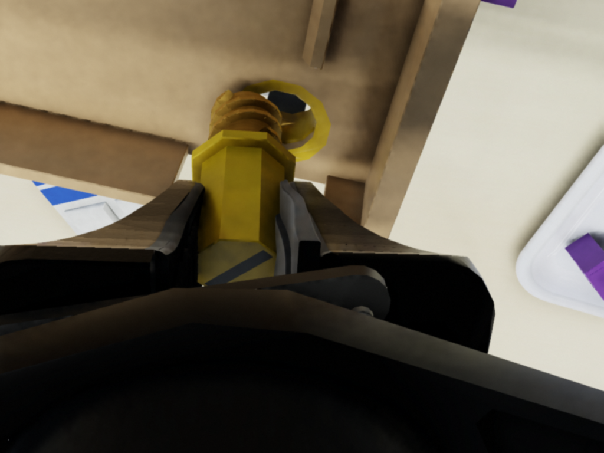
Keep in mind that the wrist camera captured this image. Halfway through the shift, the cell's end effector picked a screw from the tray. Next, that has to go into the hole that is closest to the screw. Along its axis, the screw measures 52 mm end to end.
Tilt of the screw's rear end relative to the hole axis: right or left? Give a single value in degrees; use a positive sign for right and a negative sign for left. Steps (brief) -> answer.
Leading end at [246, 112]
50 mm back along its center line: [238, 262]
If it were straight, that would be at [201, 254]
The difference has a component of 37.8 px right
At about 4.78 px/mm, that's 37.8 / 4.78 = 7.9 mm
Its rear end leans asin(7.9 / 50) = 9° that way, so its leading end points left
So: 9

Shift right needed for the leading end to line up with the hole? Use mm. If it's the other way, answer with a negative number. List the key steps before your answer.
Leading end at [246, 112], hole at [279, 123]
Gap along the axis ≈ 3.7 mm
Pushed straight in, it lands at [249, 104]
Its miss has a component of 34.2 px left
Scale that way ≈ 3.79 px/mm
Offset = 34.2 / 3.79 = 9.0 mm
So: 9.0

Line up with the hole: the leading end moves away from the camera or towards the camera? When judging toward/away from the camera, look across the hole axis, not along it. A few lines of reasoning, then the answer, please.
Leading end at [246, 112], hole at [279, 123]
Gap along the axis ≈ 3.7 mm
Pushed straight in, it lands at [249, 104]
Its miss has a component of 10.3 px towards the camera
Scale that way ≈ 3.0 px/mm
Offset = 10.3 / 3.0 = 3.4 mm
So: away
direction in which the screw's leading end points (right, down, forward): [-0.02, -0.74, 0.67]
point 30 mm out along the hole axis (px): [259, 200]
